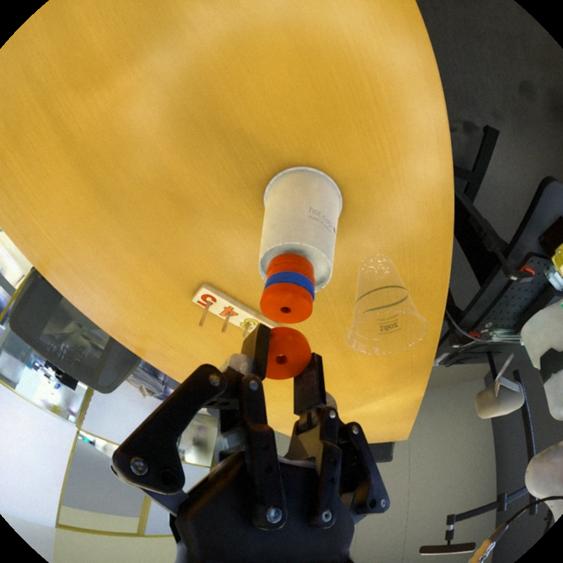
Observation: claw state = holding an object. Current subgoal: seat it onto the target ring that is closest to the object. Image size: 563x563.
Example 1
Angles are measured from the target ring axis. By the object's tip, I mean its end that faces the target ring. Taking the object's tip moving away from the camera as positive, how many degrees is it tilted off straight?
26°

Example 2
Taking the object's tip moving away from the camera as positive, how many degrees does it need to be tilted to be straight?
-26°

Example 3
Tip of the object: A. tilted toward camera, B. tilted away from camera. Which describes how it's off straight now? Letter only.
B

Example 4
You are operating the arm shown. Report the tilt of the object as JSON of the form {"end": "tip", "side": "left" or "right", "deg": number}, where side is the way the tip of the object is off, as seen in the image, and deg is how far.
{"end": "tip", "side": "left", "deg": 10}

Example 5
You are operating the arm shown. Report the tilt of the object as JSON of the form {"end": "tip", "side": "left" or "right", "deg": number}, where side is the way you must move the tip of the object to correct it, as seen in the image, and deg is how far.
{"end": "tip", "side": "right", "deg": 10}

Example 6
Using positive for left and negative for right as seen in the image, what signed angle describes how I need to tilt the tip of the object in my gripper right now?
-10°

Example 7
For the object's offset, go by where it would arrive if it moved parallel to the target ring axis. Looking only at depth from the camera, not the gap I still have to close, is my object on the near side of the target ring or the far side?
It's on the far side.
